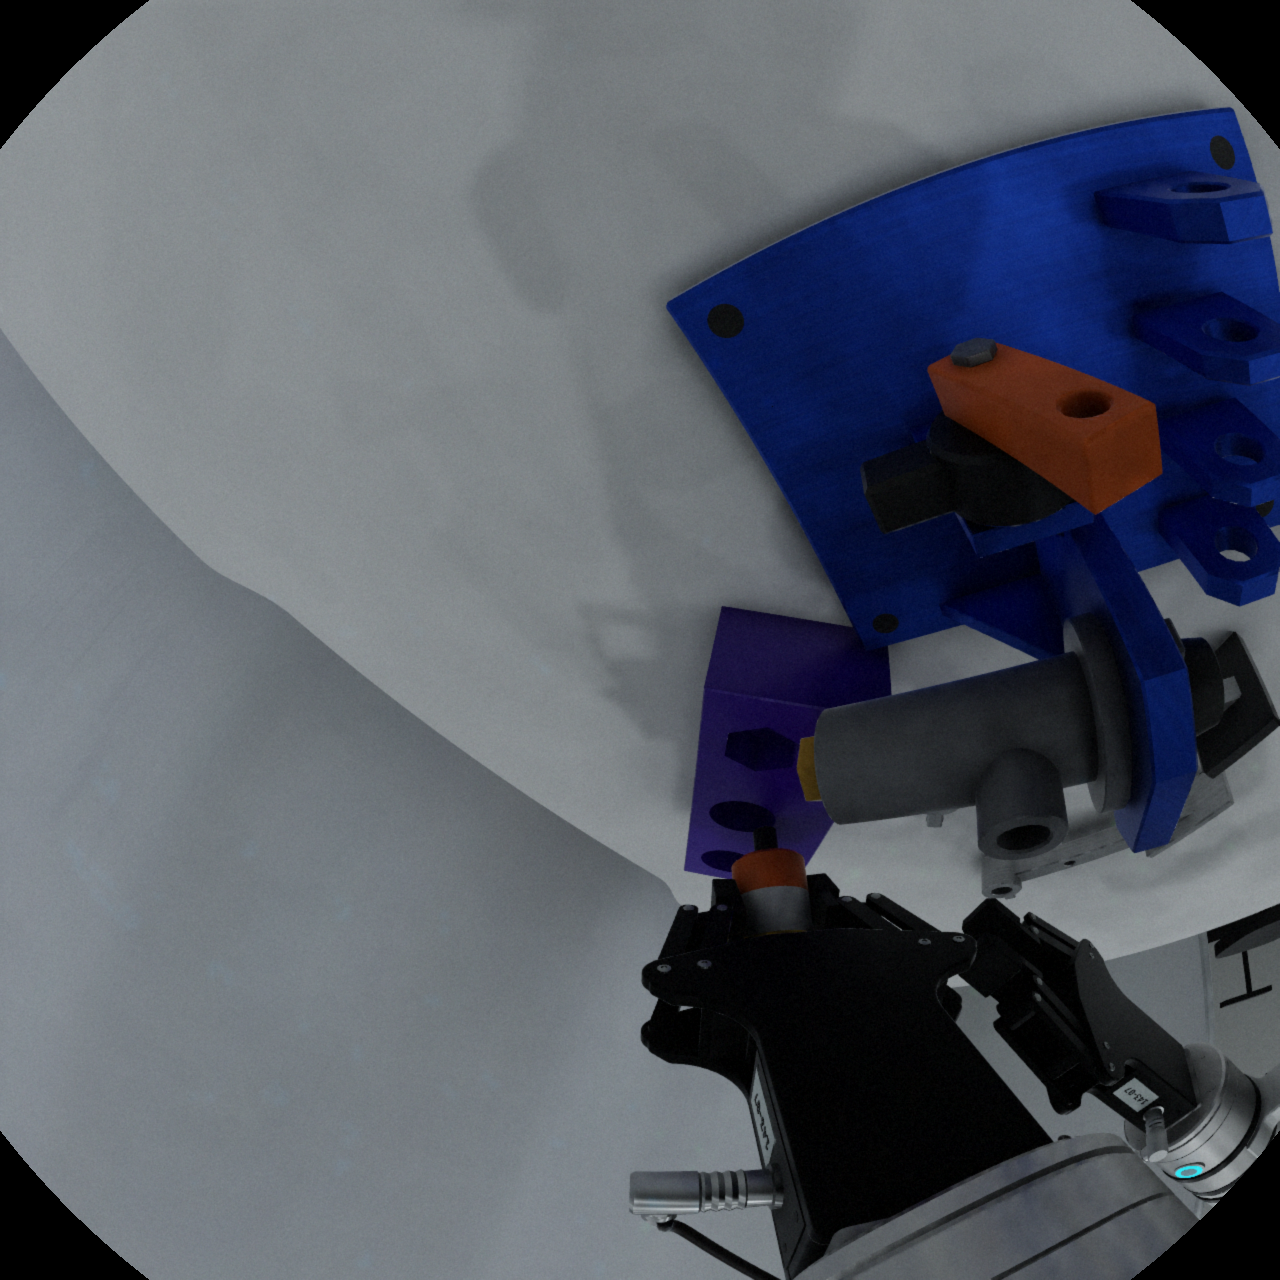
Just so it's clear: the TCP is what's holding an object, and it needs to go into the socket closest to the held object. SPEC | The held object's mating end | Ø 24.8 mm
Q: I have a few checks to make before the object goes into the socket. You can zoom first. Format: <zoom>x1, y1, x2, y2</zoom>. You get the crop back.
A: <zoom>670, 760, 860, 950</zoom>
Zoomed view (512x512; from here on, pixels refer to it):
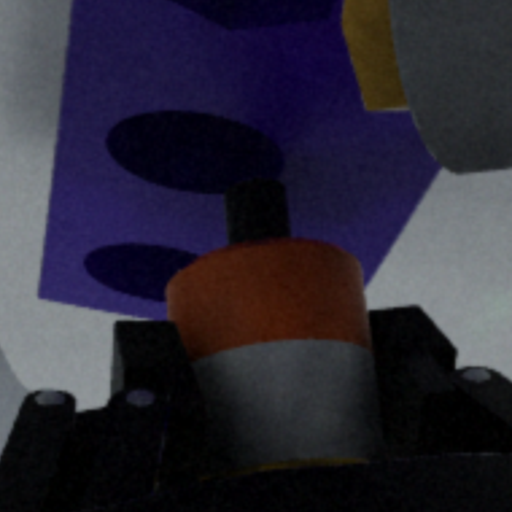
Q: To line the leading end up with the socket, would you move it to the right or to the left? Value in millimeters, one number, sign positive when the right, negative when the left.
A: -9.2
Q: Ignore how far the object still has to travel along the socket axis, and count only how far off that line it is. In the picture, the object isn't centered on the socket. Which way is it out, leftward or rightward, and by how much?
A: Rightward, 9.2 mm
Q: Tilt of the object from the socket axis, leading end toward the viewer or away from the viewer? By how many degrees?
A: 0°
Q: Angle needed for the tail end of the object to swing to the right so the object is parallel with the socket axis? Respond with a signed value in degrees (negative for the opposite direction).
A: -13
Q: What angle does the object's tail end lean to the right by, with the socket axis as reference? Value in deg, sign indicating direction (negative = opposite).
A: 13
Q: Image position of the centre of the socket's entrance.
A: [194, 154]
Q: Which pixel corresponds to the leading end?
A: [254, 189]
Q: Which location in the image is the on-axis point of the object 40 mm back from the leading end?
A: [280, 458]
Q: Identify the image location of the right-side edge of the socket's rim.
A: [284, 166]
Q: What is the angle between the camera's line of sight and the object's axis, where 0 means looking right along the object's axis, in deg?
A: 65°
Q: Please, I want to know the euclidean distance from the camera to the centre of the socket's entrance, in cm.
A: 21.8 cm
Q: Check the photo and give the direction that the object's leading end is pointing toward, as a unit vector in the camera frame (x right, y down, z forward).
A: [0.02, -0.70, 0.71]
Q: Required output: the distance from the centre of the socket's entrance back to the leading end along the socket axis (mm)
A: 3.8 mm
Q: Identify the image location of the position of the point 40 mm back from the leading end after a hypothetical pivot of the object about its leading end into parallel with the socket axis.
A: [209, 457]
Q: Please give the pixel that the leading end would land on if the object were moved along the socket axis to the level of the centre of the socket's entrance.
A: [257, 165]
